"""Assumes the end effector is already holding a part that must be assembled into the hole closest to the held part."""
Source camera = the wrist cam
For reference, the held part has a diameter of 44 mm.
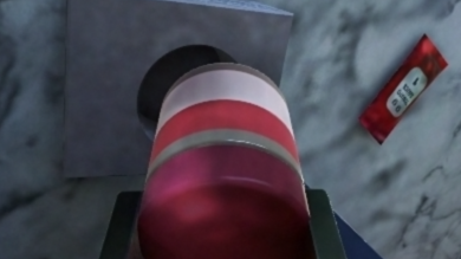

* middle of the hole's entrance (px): [194, 101]
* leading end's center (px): [224, 115]
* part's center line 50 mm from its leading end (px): [224, 231]
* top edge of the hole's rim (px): [193, 44]
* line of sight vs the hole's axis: 26 degrees
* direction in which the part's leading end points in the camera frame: [-0.01, -0.58, 0.82]
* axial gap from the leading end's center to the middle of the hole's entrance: 23.6 mm
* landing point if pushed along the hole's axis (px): [204, 93]

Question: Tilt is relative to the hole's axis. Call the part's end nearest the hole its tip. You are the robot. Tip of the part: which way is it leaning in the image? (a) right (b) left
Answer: a

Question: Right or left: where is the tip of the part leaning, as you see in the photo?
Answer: right

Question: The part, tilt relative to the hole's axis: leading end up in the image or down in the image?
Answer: up

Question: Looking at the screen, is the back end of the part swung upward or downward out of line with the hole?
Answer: downward

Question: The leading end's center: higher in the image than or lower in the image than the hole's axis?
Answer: higher

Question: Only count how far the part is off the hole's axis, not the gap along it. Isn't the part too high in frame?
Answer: Yes
